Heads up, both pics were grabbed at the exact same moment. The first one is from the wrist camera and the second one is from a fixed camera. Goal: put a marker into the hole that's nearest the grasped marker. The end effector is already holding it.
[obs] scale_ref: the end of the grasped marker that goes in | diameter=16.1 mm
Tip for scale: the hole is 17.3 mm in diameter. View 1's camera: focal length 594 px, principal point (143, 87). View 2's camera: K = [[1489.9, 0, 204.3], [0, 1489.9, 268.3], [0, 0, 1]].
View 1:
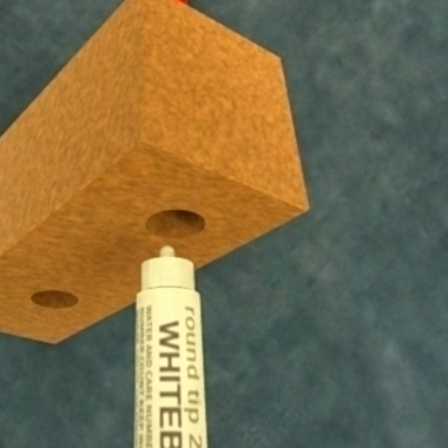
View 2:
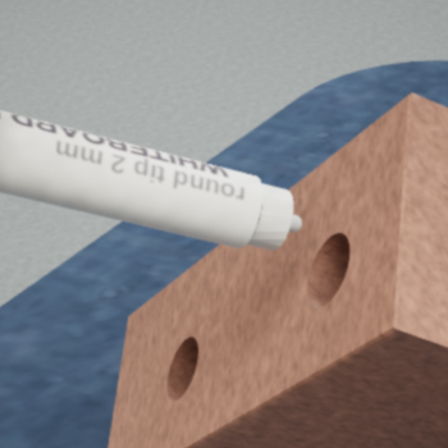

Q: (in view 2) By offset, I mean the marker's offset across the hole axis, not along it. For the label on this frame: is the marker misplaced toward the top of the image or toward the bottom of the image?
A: Top
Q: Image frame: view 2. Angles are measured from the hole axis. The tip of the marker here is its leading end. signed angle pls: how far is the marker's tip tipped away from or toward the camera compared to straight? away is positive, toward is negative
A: -2°
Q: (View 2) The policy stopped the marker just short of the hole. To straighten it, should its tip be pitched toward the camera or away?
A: Its tip should be pitched away from the camera.
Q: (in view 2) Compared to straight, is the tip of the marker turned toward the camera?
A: Yes
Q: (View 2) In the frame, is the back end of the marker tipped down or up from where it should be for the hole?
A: down
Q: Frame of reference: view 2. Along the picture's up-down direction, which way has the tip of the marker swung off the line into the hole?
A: Upward
